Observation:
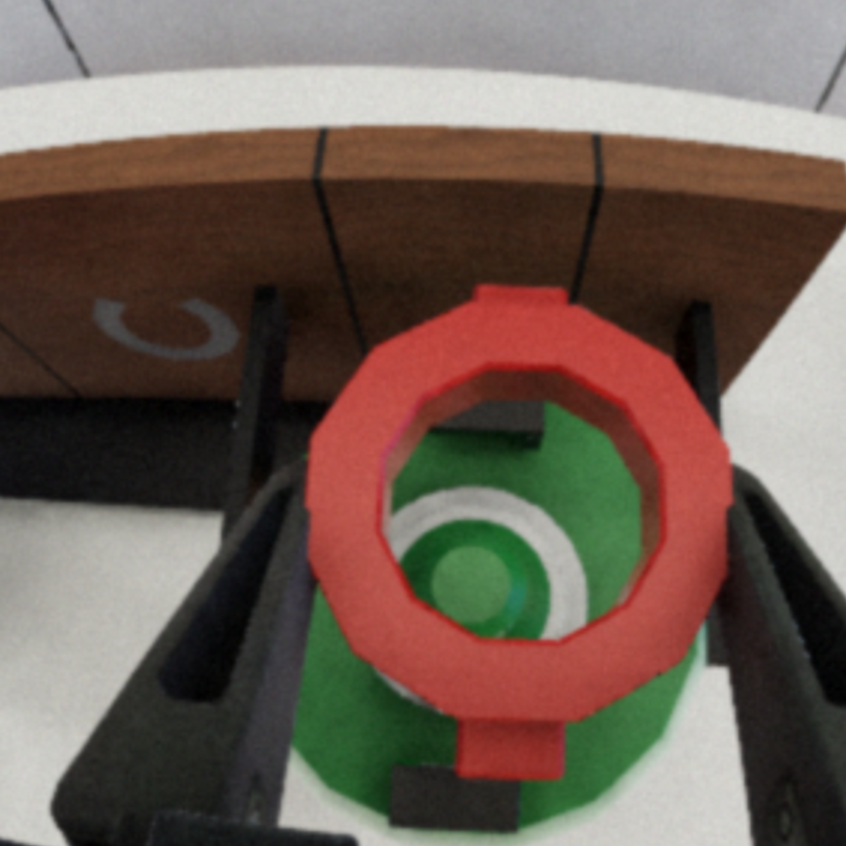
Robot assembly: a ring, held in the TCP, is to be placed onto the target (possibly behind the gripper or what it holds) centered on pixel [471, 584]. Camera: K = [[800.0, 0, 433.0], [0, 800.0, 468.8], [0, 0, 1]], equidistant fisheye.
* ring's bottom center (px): [516, 519]
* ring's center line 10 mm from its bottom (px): [521, 504]
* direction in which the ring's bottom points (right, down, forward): [0.03, 0.28, 0.96]
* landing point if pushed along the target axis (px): [510, 543]
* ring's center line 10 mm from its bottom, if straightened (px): [520, 504]
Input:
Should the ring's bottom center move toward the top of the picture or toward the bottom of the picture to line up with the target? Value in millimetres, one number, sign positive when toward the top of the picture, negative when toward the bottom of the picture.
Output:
-7
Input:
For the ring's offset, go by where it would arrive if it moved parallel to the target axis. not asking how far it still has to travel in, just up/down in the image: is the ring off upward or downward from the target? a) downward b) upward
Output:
b
